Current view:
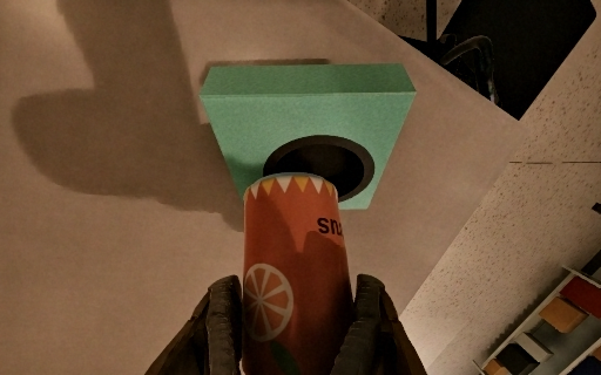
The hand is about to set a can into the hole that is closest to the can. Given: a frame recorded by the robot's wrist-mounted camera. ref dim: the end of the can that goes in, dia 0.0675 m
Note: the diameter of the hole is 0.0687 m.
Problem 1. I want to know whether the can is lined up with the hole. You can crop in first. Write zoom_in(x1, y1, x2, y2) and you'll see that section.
zoom_in(160, 45, 490, 375)
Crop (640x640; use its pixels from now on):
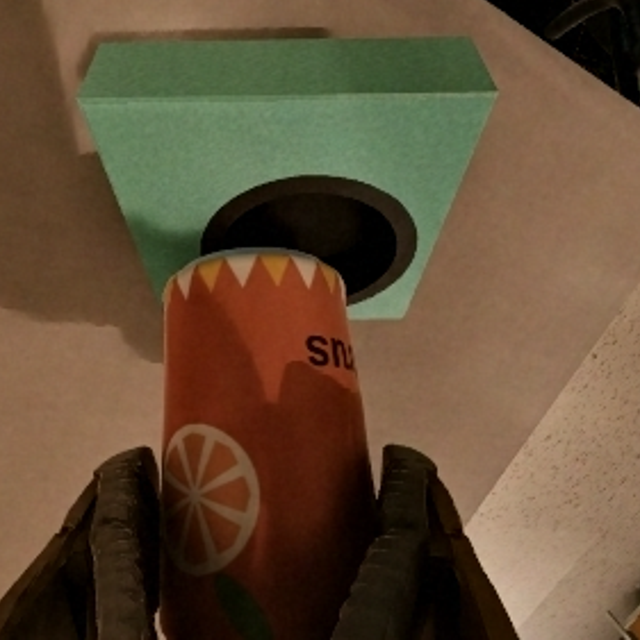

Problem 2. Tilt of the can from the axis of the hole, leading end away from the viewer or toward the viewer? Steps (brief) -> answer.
If it were straight, the can would be seen about 54° from end-on
It's seen about 68° from end-on
Its tail end leans 68 - 54 = 14° away from the viewer, so its leading end points toward the viewer
So: Toward

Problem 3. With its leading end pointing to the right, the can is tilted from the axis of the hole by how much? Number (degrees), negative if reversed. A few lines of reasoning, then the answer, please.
Leading end at (253, 276)
50 mm back along its center line: (261, 410)
If it were straight, that would be at (249, 402)
The difference has a component of 10.3 px to the right
At about 3.01 px/mm, that's 10.3 / 3.01 = 3.4 mm
Its tail end leans asin(3.4 / 50) = 4° that way, so its leading end points to the left
So: -4
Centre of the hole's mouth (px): (308, 256)
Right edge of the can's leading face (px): (326, 270)
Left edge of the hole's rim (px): (221, 257)
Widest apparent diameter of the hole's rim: 176 px
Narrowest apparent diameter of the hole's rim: 110 px
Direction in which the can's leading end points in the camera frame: [-0.08, -0.92, 0.38]
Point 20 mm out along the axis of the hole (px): (310, 298)
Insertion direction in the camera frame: [0.00, -0.81, 0.59]
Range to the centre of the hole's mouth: 18.1 cm
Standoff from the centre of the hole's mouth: 9.3 mm
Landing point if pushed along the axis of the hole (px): (253, 257)
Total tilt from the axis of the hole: 14°
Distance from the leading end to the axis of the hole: 21.5 mm
